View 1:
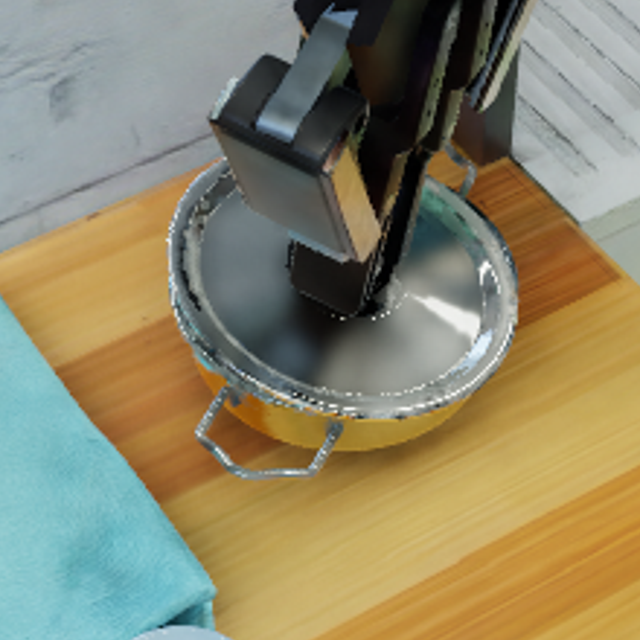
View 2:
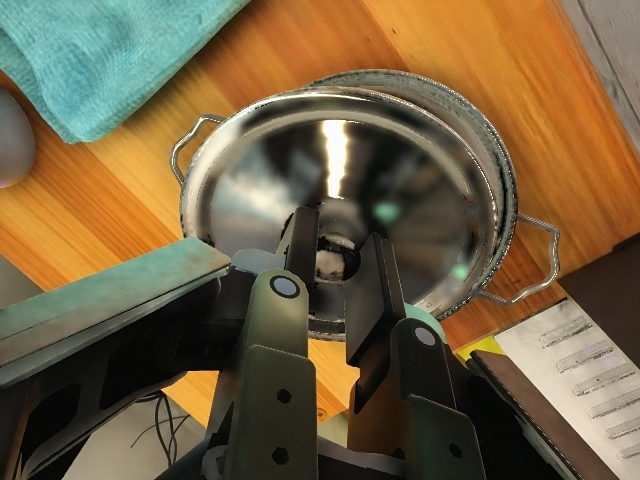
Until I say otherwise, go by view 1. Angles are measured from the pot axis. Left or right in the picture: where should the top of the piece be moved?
Left

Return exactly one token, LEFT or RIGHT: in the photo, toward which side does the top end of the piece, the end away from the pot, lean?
RIGHT

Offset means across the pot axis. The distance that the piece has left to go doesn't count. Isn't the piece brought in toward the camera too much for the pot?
Yes

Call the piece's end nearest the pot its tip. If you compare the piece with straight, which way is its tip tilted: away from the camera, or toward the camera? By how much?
Away from the camera, 2 degrees

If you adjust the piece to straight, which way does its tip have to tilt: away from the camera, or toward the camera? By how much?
Toward the camera, 2 degrees
